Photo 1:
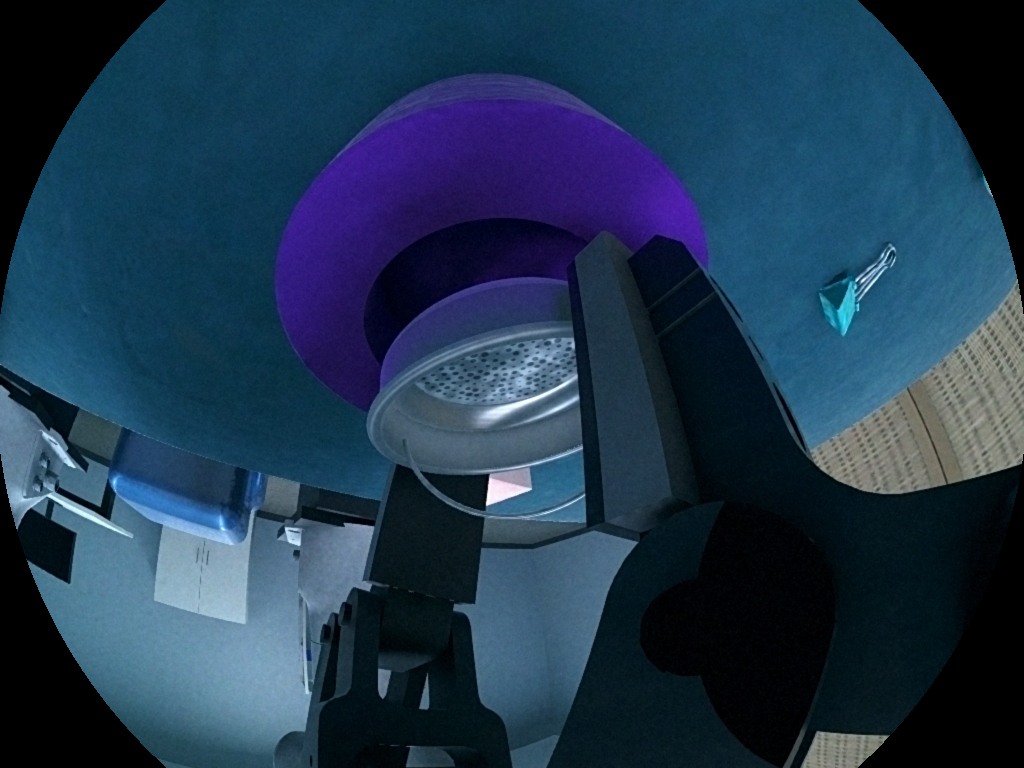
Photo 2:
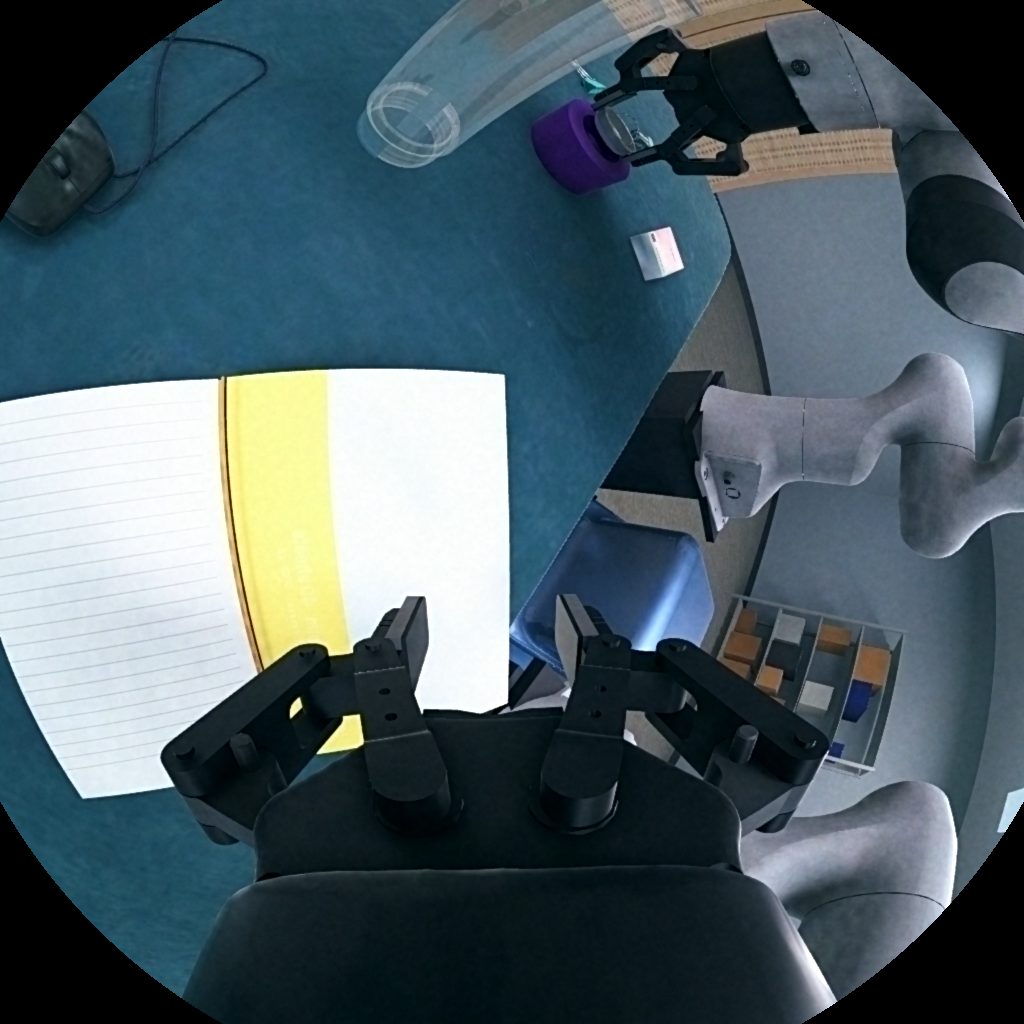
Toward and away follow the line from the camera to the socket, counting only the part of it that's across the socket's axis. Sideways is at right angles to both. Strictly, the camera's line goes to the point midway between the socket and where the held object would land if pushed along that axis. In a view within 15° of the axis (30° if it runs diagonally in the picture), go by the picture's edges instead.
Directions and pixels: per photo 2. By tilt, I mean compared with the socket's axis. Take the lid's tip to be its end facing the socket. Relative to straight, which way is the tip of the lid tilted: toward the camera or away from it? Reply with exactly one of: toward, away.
toward
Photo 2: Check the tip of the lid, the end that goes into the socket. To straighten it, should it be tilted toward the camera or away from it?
Away from it
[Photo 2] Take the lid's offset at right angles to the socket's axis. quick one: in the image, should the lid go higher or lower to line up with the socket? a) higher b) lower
b
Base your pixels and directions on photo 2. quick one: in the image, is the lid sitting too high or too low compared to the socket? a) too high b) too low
a
